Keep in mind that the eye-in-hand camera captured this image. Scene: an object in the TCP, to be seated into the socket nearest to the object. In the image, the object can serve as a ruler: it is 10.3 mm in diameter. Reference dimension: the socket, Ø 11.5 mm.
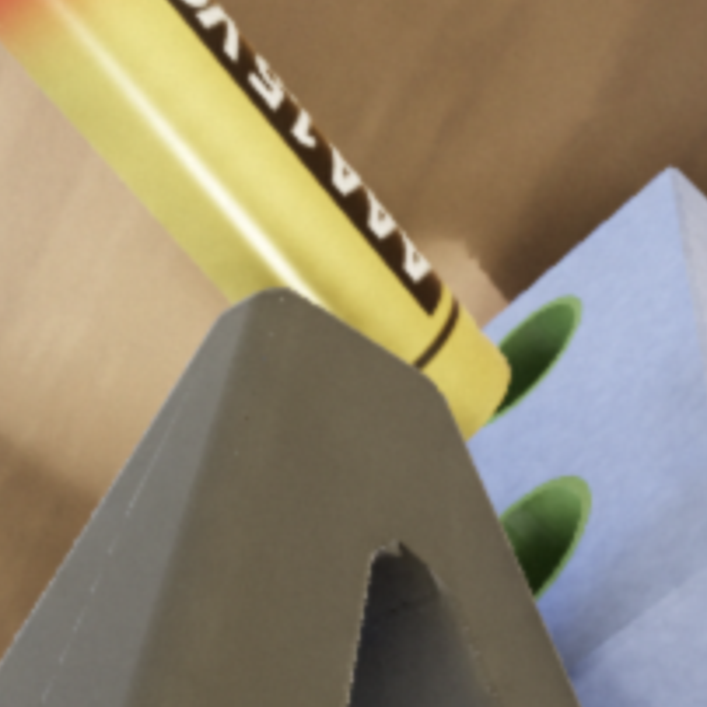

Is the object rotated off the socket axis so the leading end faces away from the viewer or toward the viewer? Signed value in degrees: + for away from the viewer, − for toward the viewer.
+8
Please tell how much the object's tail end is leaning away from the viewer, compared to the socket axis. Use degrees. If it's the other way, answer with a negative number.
-8
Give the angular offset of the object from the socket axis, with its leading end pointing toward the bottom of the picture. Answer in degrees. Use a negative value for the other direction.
+7
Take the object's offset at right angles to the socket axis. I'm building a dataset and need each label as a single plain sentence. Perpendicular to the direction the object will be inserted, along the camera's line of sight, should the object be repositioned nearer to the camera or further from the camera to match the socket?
It should be repositioned nearer to the camera.
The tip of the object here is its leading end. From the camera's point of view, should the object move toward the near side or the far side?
Toward the near side.
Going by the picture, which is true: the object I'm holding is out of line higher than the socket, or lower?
higher
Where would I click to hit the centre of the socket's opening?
(513, 560)
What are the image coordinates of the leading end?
(452, 425)
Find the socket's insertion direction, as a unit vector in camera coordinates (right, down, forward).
[0.71, 0.65, 0.27]
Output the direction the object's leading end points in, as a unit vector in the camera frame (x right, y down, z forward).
[0.59, 0.71, 0.39]
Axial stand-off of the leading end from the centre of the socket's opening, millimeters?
8.3 mm
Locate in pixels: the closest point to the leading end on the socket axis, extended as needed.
(417, 476)
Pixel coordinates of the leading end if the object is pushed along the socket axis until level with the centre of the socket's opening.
(546, 509)
